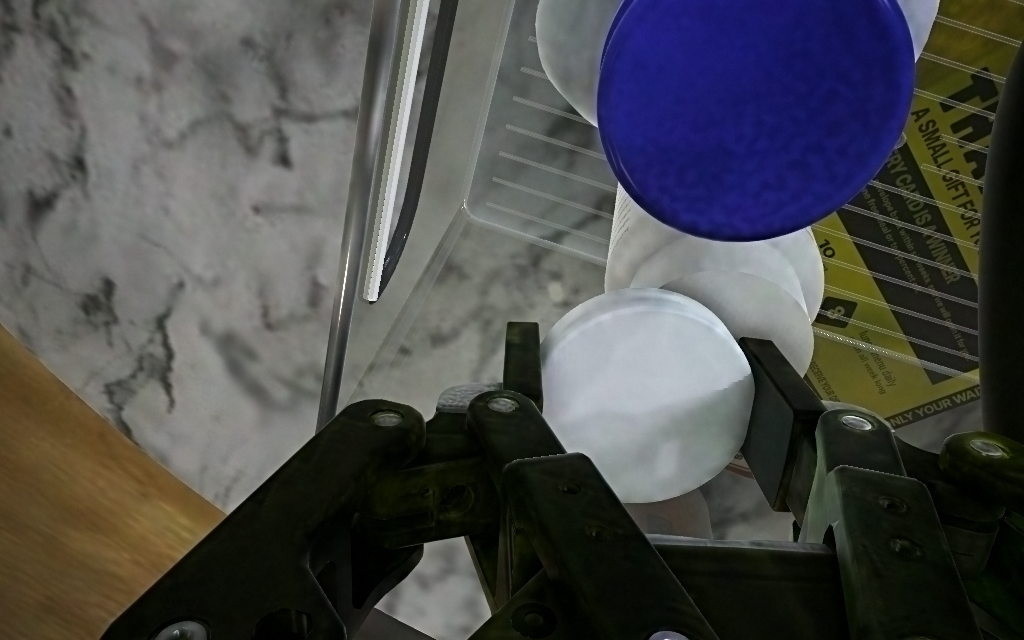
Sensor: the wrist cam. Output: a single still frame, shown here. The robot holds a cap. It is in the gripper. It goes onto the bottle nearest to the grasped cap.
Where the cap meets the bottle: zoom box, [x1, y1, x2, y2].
[330, 110, 860, 640]
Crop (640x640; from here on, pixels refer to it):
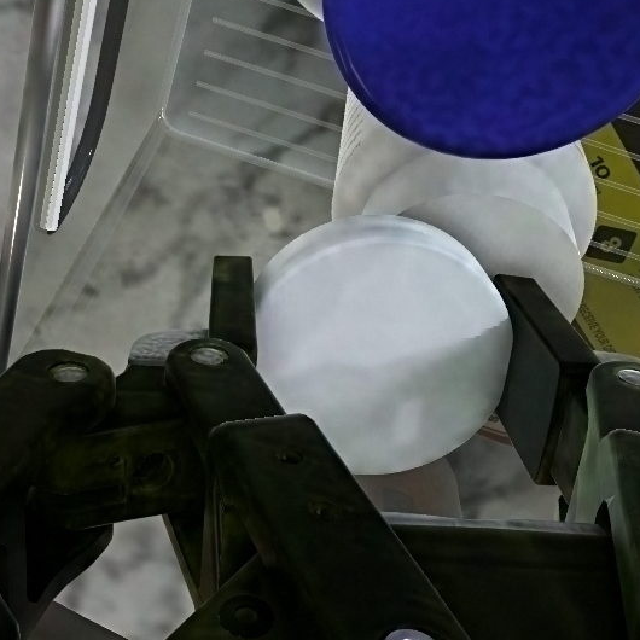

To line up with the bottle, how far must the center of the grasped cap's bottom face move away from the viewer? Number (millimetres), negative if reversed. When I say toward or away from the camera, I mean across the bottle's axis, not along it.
-3.6

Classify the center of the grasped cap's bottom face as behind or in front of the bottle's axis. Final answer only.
behind

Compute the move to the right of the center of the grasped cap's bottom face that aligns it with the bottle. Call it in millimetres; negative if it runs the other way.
17.7
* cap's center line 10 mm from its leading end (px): (376, 360)
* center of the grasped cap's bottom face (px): (368, 333)
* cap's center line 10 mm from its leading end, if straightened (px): (365, 369)
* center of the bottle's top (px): (466, 289)
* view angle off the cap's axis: 29 deg

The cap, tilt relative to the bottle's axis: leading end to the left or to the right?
left

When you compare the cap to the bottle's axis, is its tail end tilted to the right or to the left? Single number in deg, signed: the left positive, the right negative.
-11
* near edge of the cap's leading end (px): (358, 214)

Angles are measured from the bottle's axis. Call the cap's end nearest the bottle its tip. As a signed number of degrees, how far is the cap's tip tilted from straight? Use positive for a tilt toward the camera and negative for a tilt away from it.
-10°

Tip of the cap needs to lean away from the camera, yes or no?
No
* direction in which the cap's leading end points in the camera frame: [0.00, -0.39, 0.92]
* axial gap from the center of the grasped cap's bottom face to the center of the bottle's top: 8.4 mm
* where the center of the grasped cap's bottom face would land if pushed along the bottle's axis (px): (369, 305)
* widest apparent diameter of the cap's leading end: 259 px
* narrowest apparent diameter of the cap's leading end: 225 px
